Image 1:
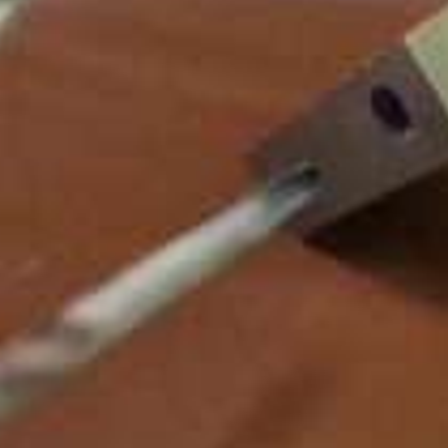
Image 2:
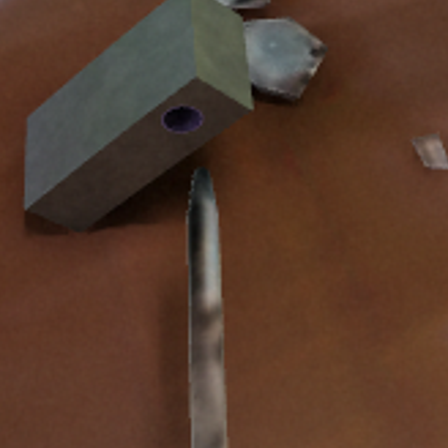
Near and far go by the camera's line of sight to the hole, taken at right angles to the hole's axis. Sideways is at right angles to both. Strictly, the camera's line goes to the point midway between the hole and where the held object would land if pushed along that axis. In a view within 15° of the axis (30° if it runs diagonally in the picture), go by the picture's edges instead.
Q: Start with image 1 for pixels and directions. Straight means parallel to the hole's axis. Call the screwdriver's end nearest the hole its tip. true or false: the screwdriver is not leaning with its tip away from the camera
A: false
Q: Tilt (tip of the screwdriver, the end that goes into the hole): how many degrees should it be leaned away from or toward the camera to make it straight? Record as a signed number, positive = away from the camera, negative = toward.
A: -3°
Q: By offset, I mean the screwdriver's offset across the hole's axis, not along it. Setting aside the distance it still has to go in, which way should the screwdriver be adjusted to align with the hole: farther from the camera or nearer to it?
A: Farther
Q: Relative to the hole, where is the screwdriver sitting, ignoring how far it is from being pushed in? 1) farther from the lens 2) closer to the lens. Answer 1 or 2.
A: 2
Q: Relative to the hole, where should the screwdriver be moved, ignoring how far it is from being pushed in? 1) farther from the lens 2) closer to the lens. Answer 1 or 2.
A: 1
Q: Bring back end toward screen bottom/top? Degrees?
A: Toward screen bottom, 4°
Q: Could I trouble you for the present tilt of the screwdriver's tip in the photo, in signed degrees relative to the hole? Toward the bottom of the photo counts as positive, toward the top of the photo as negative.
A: +4°
